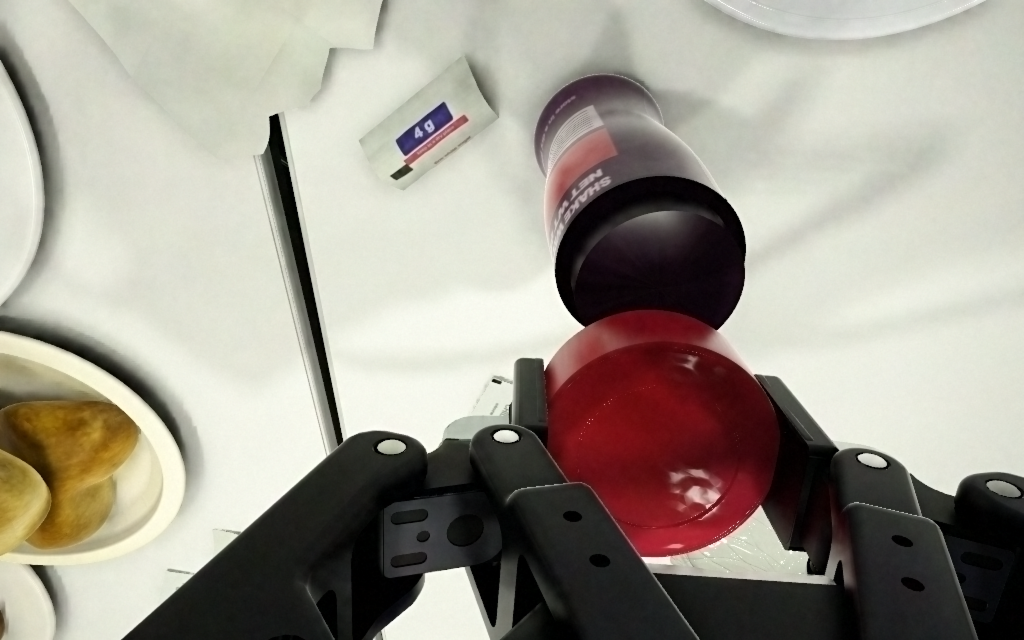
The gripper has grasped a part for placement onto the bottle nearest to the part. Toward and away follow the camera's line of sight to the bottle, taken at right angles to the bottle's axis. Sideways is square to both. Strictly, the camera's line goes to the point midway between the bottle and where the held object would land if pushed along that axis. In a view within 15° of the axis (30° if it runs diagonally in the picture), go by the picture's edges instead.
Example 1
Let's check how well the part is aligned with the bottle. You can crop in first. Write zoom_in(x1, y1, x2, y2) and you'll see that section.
zoom_in(430, 170, 890, 630)
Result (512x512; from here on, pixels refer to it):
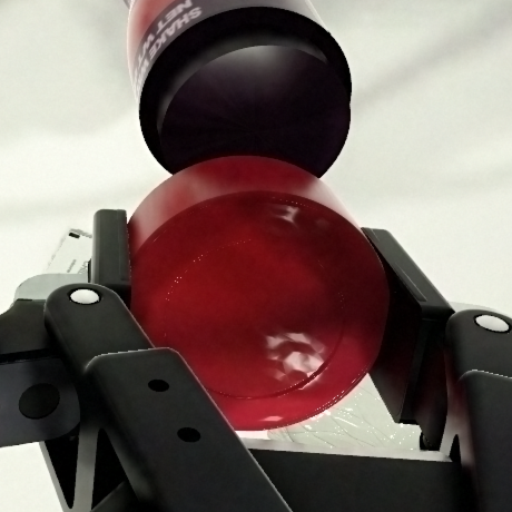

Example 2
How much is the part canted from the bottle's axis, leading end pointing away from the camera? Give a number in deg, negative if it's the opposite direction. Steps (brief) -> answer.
If it were straight, the part would be seen about 43° from end-on
It's seen about 28° from end-on
Its rear end leans 43 - 28 = 15° towards the camera, so its leading end points away from the camera
Answer: +15

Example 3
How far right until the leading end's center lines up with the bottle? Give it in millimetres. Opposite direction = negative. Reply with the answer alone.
+13.0

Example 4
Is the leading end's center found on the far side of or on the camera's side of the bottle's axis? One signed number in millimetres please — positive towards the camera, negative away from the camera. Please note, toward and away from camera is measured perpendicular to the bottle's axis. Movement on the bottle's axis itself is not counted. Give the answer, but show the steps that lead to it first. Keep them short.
Leading end at (237, 270), bottle at (255, 132)
Gap along the axis ≈ 27.6 mm
Pushed straight on, it lands at (214, 190)
Its miss has a component of 42.5 px away from the camera
Scale that way ≈ 3.57 px/mm
Offset = 42.5 / 3.57 = 11.9 mm
Answer: -11.9
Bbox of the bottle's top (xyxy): [161, 45, 351, 208]
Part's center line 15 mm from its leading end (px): (248, 306)
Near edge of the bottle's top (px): (229, 51)
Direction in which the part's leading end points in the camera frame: [0.04, -0.33, 0.94]
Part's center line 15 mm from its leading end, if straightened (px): (253, 323)
